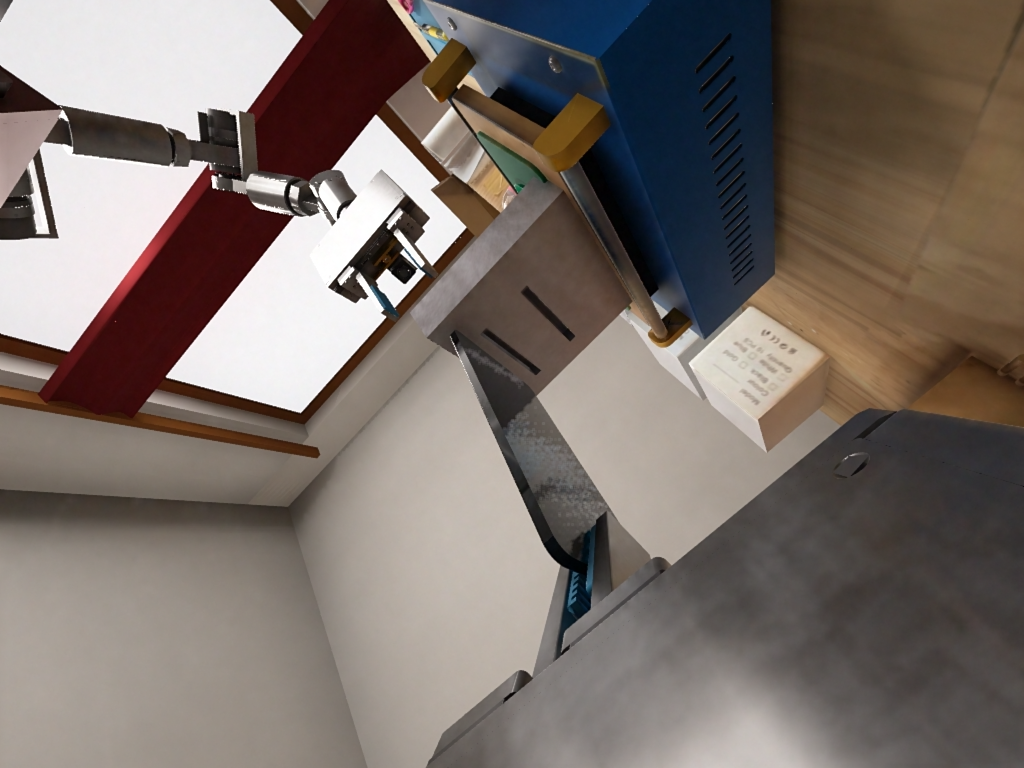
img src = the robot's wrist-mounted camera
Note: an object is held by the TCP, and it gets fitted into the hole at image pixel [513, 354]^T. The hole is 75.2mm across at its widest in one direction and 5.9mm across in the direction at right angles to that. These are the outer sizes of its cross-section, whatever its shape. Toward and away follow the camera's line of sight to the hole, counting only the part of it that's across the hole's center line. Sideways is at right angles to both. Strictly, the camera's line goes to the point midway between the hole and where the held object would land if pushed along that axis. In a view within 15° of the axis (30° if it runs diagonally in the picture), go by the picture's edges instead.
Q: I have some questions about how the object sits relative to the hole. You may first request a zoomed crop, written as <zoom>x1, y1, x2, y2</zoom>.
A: <zoom>290, 200, 720, 630</zoom>
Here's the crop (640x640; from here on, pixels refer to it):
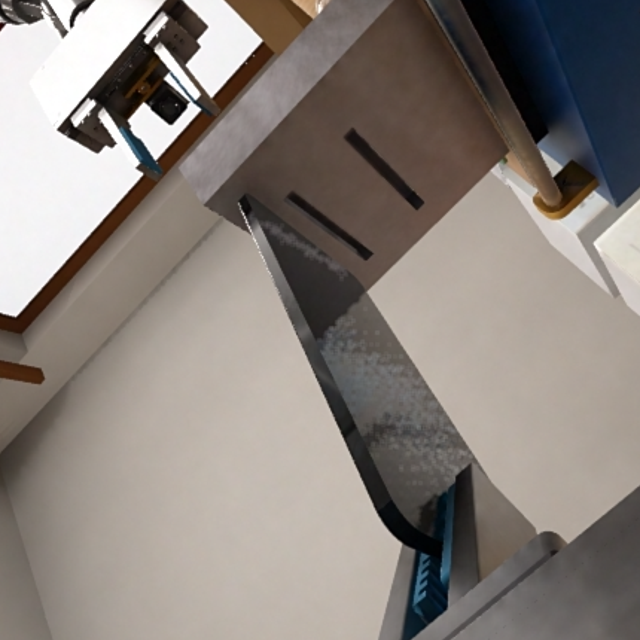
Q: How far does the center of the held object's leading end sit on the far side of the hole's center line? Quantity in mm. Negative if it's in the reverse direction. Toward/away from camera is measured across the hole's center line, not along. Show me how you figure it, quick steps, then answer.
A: Leading end at (300, 240), hole at (332, 229)
Gap along the axis ≈ 12.8 mm
Pushed straight in, it lands at (287, 223)
Its miss has a component of 33.3 px closer to the camera
Scale that way ≈ 1.43 px/mm
Offset = 33.3 / 1.43 = 23.3 mm
Final answer: -23.3
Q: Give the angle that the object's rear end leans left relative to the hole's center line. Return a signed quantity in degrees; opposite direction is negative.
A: 4
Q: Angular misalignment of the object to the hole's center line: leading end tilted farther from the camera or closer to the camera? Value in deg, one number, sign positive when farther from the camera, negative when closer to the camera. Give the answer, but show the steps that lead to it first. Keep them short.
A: Leading end at (300, 240)
50 mm back along its center line: (336, 303)
If it were straight, that would be at (360, 317)
The difference has a component of 20.8 px closer to the camera
At about 1.44 px/mm, that's 20.8 / 1.44 = 14.4 mm
Its rear end leans asin(14.4 / 50) = 17° that way, so its leading end points farther from the camera
Final answer: 17
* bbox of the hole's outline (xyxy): [282, 190, 374, 261]
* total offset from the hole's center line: 27.4 mm
